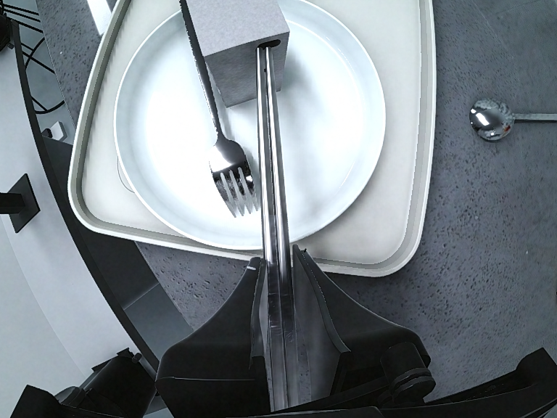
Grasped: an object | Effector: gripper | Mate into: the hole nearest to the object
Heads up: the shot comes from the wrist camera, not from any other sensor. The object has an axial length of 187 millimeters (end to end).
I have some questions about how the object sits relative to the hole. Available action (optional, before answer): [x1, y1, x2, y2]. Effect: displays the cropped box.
[210, 30, 310, 130]
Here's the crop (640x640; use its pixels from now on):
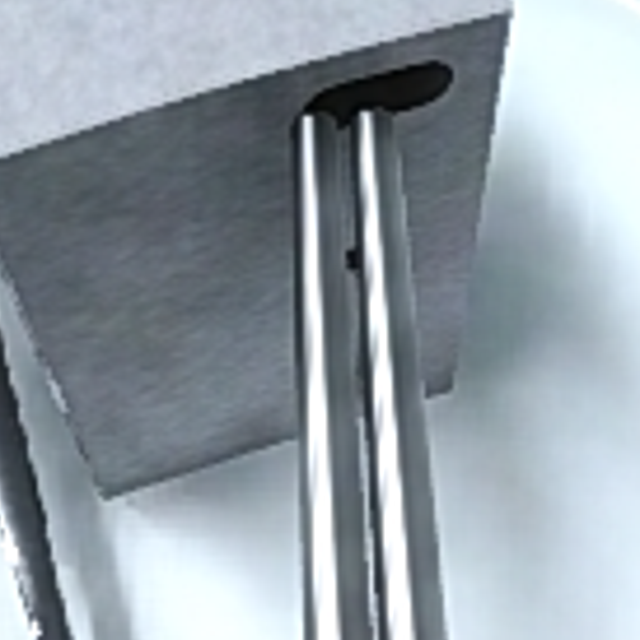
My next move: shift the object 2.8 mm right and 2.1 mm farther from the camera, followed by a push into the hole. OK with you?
No. Tilt the object's rear end 15 deg right and 2 deg farther from the camera, pivoting on its leading end. Then make that move, and push it straight in.
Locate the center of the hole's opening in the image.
(377, 96)
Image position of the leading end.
(343, 116)
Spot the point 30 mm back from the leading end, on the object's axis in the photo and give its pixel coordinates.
(367, 510)
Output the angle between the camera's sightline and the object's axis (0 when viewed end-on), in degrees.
62 deg
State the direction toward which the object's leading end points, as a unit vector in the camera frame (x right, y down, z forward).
[-0.06, -1.00, -0.06]
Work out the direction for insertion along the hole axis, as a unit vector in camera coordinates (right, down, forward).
[-0.32, -0.94, -0.06]
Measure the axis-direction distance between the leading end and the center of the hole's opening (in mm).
1.7 mm
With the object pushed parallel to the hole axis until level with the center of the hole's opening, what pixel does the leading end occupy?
(335, 97)
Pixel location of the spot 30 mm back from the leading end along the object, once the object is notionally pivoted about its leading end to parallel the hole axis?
(485, 488)
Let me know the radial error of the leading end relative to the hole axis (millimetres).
3.4 mm
